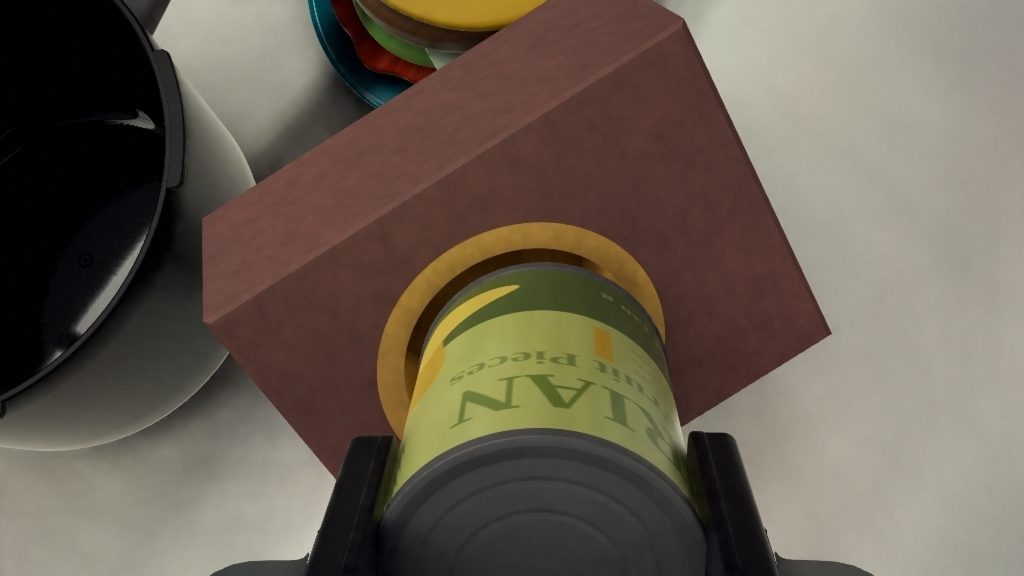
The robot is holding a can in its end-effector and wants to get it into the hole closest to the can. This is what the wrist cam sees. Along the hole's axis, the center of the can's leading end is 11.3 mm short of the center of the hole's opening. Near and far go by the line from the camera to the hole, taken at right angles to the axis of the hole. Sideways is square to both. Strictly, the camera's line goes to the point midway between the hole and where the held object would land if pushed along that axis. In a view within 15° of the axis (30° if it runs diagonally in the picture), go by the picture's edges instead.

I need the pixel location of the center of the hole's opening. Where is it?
[525, 360]
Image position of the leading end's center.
[543, 379]
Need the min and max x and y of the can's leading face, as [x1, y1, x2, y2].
[419, 261, 669, 488]
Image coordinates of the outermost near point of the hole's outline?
[473, 264]
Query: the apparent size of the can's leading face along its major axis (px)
250
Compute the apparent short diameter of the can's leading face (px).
225
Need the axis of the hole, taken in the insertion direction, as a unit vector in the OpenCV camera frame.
[-0.24, -0.42, 0.87]
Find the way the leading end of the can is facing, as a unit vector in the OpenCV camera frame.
[0.03, -0.36, 0.93]
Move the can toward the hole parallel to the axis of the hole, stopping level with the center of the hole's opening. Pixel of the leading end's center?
[527, 348]
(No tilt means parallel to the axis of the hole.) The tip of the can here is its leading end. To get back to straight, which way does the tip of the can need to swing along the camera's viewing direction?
Toward the camera
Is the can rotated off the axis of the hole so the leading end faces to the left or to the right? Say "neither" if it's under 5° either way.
Right
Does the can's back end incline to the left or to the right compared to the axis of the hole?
Left
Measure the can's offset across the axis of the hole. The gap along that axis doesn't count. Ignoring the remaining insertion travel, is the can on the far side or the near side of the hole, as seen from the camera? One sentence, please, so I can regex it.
It is on the near side.
